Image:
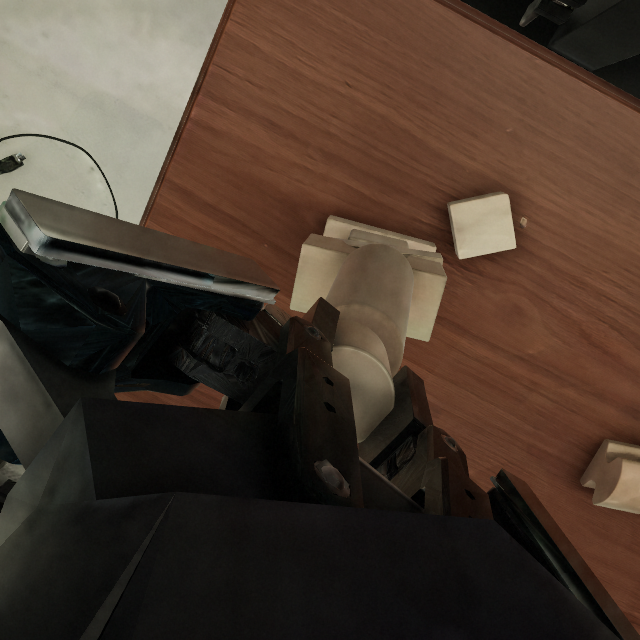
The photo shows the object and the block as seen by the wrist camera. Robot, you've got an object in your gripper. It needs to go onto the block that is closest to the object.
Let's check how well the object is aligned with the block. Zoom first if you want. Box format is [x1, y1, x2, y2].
[230, 270, 420, 460]
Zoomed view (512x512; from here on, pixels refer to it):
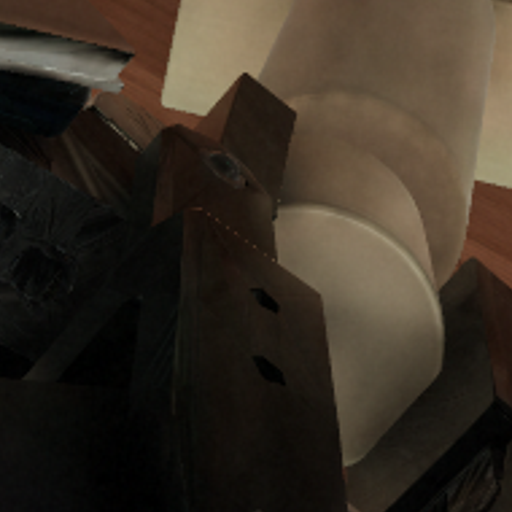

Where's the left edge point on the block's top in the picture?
(206, 195)

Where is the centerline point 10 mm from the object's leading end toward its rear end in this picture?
(301, 277)

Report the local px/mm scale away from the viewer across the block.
7.9

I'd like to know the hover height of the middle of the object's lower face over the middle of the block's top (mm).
4.7 mm

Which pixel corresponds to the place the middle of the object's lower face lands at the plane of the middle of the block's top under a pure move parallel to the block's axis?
(305, 236)

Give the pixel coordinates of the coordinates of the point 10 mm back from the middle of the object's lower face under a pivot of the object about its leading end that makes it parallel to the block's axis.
(295, 282)

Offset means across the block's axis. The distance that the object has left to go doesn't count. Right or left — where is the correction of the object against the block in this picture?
Right

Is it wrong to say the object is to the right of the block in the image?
Yes

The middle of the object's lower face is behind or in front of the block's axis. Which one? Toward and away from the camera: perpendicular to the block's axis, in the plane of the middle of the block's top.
behind

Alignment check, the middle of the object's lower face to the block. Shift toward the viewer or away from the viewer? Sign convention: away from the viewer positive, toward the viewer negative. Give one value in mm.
-2.9

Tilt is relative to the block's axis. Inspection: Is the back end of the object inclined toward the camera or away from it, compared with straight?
The back end is inclined 4° toward the camera.

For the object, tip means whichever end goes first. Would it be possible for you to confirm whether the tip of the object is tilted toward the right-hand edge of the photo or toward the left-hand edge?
It is tilted toward the left-hand edge.

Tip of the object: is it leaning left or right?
Left.
